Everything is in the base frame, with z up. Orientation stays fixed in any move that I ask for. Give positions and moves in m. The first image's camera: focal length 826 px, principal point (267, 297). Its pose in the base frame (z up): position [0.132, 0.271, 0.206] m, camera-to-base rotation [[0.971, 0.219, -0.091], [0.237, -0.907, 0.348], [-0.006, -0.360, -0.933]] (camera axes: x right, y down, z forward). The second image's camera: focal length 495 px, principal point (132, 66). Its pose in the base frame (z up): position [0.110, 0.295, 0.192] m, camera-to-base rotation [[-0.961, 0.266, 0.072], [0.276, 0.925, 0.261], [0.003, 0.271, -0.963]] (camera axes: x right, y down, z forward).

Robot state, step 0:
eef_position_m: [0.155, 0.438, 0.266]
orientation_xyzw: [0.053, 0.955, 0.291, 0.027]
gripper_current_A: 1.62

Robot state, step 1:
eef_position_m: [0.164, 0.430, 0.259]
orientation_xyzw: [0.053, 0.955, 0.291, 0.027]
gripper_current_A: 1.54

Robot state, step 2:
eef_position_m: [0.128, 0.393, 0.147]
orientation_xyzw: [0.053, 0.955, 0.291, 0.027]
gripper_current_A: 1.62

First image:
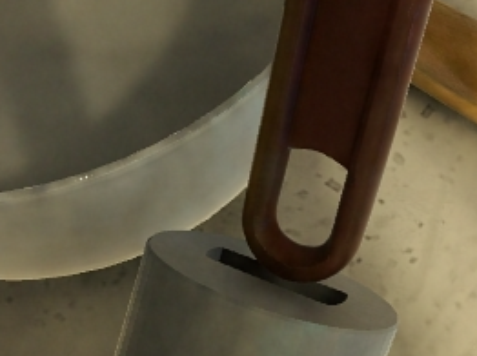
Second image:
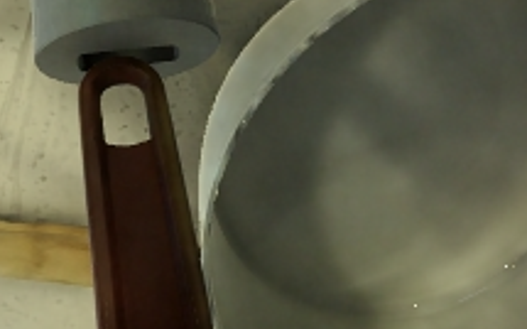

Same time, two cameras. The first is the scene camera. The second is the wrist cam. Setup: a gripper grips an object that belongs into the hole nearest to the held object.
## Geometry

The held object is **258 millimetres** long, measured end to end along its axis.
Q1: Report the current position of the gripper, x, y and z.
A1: [0.128, 0.393, 0.147]
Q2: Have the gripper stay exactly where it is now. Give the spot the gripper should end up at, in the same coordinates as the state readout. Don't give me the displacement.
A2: [0.128, 0.393, 0.147]
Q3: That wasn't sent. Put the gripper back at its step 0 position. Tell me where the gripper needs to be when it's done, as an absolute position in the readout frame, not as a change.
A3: [0.155, 0.438, 0.266]
